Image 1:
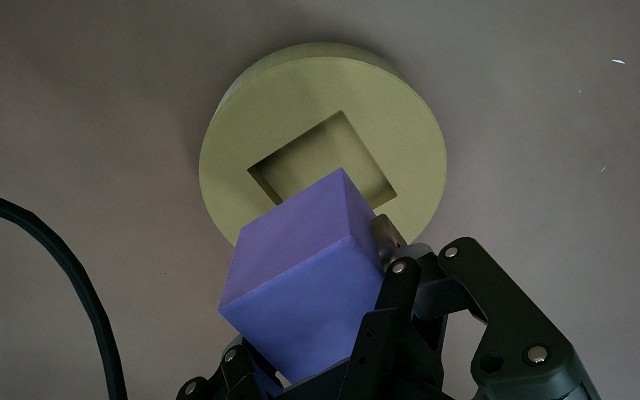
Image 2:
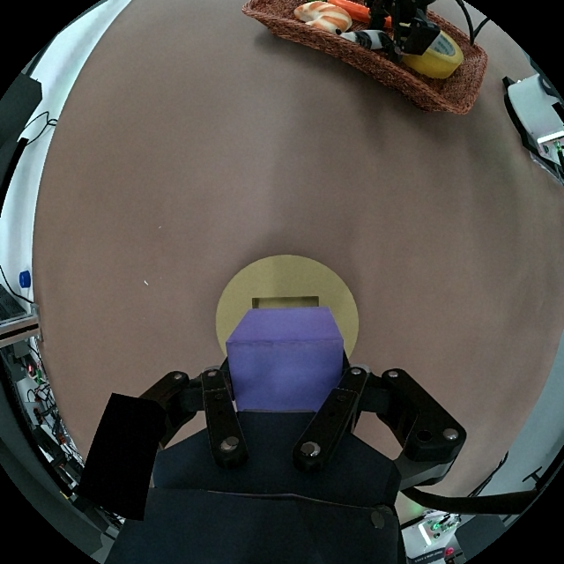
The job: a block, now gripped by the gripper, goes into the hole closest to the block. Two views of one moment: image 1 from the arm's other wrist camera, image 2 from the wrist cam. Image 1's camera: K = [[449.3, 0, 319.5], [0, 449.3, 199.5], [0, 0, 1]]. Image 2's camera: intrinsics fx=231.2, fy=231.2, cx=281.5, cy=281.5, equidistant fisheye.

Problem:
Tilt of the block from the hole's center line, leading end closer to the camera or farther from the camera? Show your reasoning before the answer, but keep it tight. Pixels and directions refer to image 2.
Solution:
If it were straight, the block would be seen about 22° from end-on
It's seen about 26° from end-on
Its tail end leans 26 - 22 = 4° farther from the camera, so its leading end points closer to the camera
Answer: closer

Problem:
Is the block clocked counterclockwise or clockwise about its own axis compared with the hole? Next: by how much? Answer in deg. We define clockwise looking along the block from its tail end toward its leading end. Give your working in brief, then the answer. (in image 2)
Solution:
Across its leading end, its midline runs from (252, 345) to (328, 343)
Matched to the hole, that would run from (252, 344) to (328, 343)
So it's rolled about 1° counterclockwise
Answer: counterclockwise, 1 degree

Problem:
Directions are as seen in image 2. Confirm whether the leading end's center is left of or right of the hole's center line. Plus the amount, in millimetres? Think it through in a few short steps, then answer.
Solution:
Leading end at (290, 344), hole at (286, 329)
Gap along the axis ≈ 50.9 mm
Pushed straight in, it lands at (291, 325)
Its miss has a component of 5.0 px right
Scale that way ≈ 1.01 px/mm
Offset = 5.0 / 1.01 = 5.0 mm
Answer: right, 5.0 mm

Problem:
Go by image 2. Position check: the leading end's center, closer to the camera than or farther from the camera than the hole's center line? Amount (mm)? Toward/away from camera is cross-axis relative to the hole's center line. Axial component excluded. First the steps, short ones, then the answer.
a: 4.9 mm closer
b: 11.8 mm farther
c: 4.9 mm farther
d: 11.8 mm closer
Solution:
Image 2: leading end at (290, 344), hole at (286, 329)
Image 1: leading end at (323, 242), hole at (324, 183)
Let g be the gap along the axis, d the offset away from image 2's camera, and s the offset to the right in image 2
s ≈ 5.0 mm
In image 2 it looks 11.4 mm out along the axis: 0.32 g + 0.95 d - 0.03 s = 11.4
In image 1 it looks 29.9 mm out along the axis: 0.48 g - 0.82 d + 0.3 s = 29.9
Solving: g = 50.7 mm, d = -4.9 mm
Answer: a
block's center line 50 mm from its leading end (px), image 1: (326, 308)
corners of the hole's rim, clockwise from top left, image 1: (246, 169), (341, 109), (398, 195), (309, 245)
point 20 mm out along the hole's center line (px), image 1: (325, 200)
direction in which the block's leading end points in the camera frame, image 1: [-0.01, -0.46, 0.89]
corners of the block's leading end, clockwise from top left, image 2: (248, 308), (328, 305), (327, 375), (255, 376)
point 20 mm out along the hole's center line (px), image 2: (285, 336)
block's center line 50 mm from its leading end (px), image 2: (287, 380)
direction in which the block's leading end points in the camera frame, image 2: [0.07, -0.17, 0.98]
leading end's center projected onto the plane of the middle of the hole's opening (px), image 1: (320, 192)
